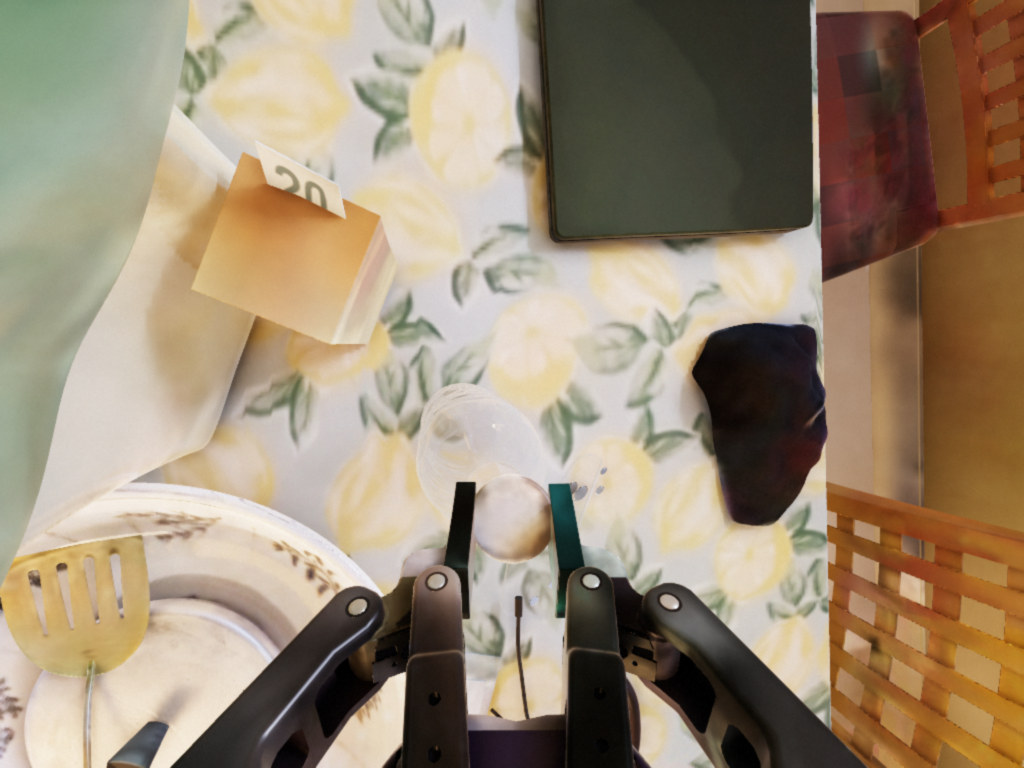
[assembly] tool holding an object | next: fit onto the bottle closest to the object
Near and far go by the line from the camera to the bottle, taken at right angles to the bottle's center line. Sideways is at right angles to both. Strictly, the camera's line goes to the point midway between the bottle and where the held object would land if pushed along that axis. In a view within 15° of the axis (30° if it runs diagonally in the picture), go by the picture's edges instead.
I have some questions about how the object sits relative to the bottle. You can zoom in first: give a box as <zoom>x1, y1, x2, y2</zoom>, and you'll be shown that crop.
<zoom>470, 440, 620, 590</zoom>
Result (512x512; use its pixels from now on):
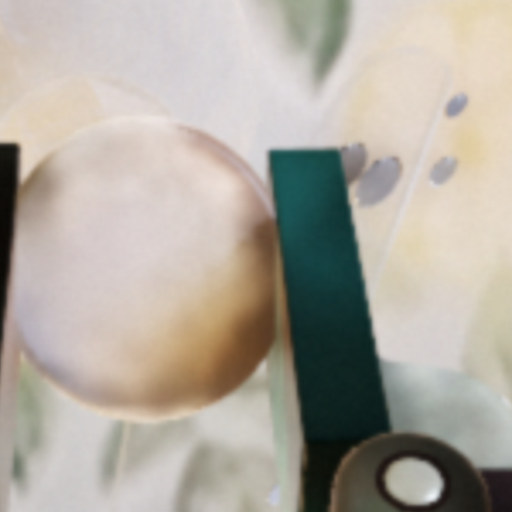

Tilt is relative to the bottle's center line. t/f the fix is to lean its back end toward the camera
false

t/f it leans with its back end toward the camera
true

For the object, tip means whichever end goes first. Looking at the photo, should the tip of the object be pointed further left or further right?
It should be pointed further left.

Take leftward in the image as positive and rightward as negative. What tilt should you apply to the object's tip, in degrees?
3°

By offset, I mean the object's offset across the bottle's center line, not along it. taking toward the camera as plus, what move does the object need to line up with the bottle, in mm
+4.2 mm

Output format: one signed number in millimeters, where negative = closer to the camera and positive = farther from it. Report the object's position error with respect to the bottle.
4.2
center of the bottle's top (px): [100, 209]
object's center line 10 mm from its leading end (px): [144, 265]
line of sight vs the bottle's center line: 20°
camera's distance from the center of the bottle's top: 17.7 cm
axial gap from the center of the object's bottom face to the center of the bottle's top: 0.58 cm
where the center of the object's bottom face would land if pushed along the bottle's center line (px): [133, 234]
